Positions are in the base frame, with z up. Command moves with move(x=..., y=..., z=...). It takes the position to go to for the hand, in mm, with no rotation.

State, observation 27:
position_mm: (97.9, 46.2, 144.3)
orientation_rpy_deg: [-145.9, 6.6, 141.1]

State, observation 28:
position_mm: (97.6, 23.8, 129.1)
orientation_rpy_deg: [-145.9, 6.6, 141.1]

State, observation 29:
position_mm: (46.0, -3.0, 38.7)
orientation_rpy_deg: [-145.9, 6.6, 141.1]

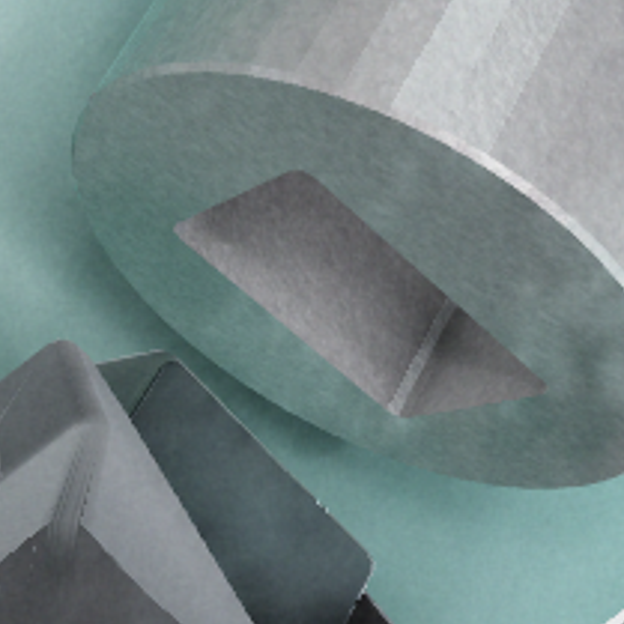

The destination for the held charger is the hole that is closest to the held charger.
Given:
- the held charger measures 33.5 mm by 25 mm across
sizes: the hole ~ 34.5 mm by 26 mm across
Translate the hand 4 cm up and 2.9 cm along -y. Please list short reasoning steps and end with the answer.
Now at (46.0, -3.0, 38.7)
Move by (0.0, -29.0, 40.0)
x: 46.0 + 0.0 = 46.0
y: -3.0 - 29.0 = -32.0
z: 38.7 + 40.0 = 78.7
So: move(x=46.0, y=-32.0, z=78.7)
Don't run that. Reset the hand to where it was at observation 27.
move(x=97.9, y=46.2, z=144.3)
